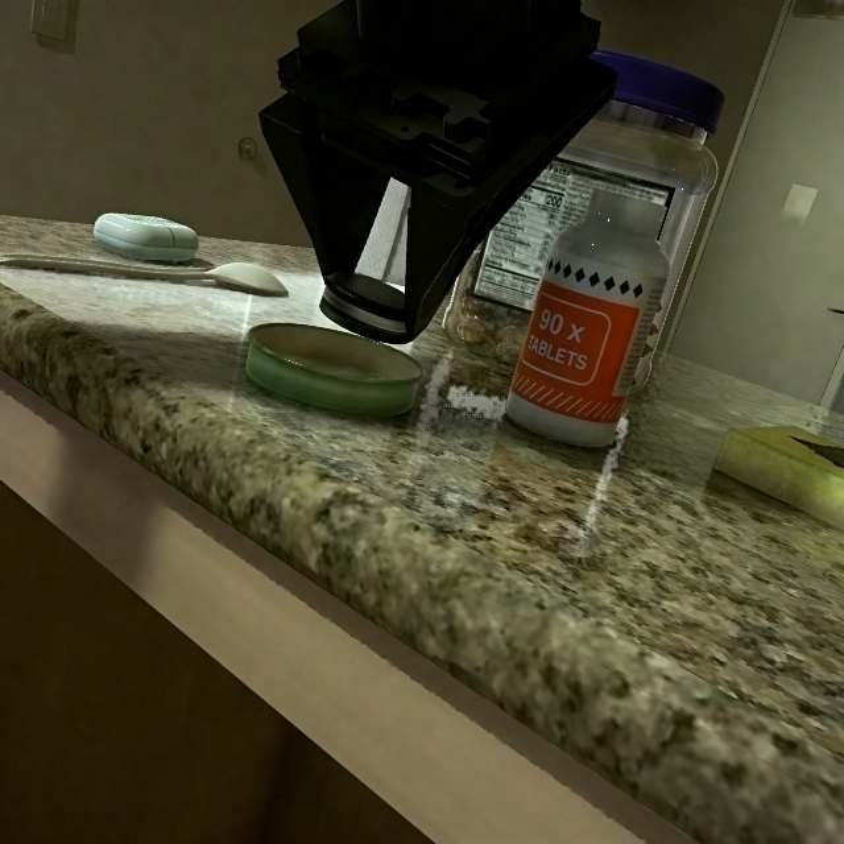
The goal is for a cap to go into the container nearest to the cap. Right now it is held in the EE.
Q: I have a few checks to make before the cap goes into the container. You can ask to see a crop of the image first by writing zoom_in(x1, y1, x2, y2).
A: zoom_in(70, 170, 480, 580)
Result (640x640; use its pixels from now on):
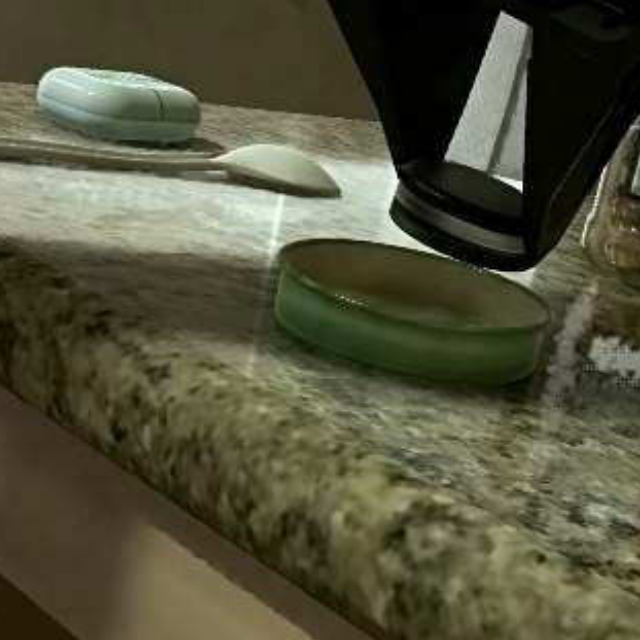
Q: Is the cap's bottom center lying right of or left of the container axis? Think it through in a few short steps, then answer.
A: Bottom at [461, 238], container at [419, 280]
Gap along the axis ≈ 12.5 mm
Pushed straight in, it lands at [450, 283]
Its miss has a component of 31.3 px right
Scale that way ≈ 3.81 px/mm
Offset = 31.3 / 3.81 = 8.2 mm
Final answer: right
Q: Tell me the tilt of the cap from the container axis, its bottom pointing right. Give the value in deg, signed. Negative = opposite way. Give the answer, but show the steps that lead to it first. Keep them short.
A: Bottom at [461, 238]
10 mm back along its center line: [474, 203]
If it were straight, that would be at [469, 201]
The difference has a component of 5.0 px right
At about 3.85 px/mm, that's 5.0 / 3.85 = 1.3 mm
Its rear end leans asin(1.3 / 10) = 7° that way, so its bottom points left
Final answer: -7
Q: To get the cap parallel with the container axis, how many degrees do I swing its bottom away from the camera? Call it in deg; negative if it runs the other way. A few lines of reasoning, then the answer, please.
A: If it were straight, the cap would be seen about 79° from end-on
It's seen about 74° from end-on
Its rear end leans 79 - 74 = 5° towards the camera, so its bottom points away from the camera
Final answer: -5
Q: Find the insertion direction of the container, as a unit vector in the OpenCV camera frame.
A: [-0.24, 0.92, 0.29]
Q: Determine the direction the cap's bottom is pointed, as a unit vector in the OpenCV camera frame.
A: [-0.37, 0.86, 0.36]
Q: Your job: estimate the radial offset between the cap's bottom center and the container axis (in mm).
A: 9.5
